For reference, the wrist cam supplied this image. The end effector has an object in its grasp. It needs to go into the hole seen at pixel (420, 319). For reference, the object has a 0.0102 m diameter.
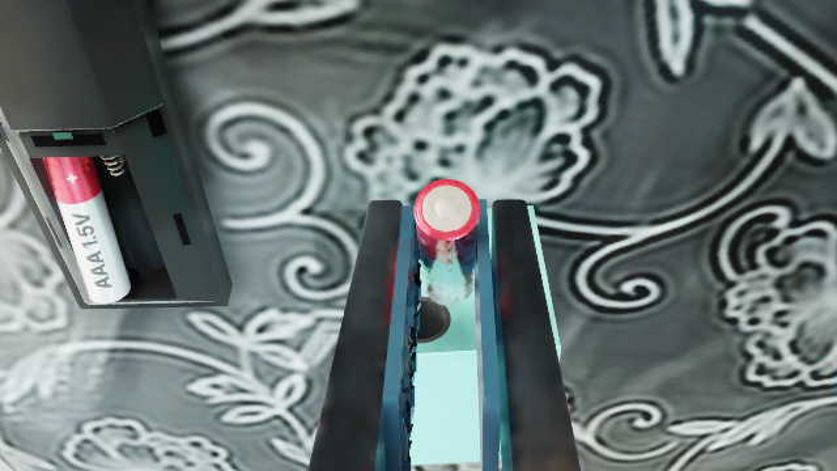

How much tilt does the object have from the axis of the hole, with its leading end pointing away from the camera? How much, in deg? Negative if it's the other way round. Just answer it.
+27
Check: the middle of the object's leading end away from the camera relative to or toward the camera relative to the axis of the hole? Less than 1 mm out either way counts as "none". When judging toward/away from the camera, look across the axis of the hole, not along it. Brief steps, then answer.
Leading end at (449, 281), hole at (420, 319)
Gap along the axis ≈ 20.1 mm
Pushed straight in, it lands at (450, 343)
Its miss has a component of 25.2 px toward the camera
Scale that way ≈ 3.54 px/mm
Offset = 25.2 / 3.54 = 7.1 mm
Answer: toward
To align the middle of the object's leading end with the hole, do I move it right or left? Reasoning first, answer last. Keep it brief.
Leading end at (449, 281), hole at (420, 319)
Gap along the axis ≈ 20.1 mm
Pushed straight in, it lands at (450, 343)
Its miss has a component of 28.7 px right
Scale that way ≈ 4.52 px/mm
Offset = 28.7 / 4.52 = 6.3 mm
Answer: left
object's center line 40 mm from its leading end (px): (447, 215)
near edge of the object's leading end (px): (450, 306)
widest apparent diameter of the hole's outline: 50 px
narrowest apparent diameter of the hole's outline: 39 px
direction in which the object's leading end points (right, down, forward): [0.04, 0.31, 0.95]
